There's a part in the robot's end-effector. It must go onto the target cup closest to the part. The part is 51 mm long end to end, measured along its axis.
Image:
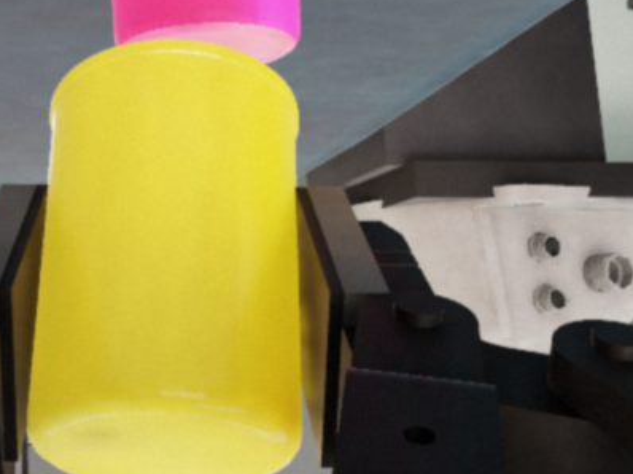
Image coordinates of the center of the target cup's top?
[207, 52]
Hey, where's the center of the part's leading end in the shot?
[174, 117]
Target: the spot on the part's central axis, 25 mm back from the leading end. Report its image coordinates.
[169, 264]
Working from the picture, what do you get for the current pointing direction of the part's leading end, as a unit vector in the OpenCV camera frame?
[0.05, -0.81, 0.59]
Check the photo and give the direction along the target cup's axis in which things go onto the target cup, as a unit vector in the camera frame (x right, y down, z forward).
[-0.03, -0.98, 0.21]
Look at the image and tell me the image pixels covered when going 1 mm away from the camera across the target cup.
1.7
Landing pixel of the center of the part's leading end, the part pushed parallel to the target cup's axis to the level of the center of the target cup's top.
[171, 53]
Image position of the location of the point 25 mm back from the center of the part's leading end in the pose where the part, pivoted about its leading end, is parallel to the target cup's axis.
[179, 284]
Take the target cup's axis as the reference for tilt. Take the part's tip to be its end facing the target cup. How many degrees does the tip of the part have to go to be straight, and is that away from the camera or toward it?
24°, toward the camera
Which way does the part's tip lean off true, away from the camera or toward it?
Away
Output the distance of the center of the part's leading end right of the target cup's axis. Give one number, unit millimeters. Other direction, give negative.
-5.5
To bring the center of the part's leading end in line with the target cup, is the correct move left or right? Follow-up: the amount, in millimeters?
5.5 mm right
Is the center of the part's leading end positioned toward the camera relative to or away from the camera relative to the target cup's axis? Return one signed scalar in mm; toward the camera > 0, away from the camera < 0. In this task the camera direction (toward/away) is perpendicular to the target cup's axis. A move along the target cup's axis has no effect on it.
0.3
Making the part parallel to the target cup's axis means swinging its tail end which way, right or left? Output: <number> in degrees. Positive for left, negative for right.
-3
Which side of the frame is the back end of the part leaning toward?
Left
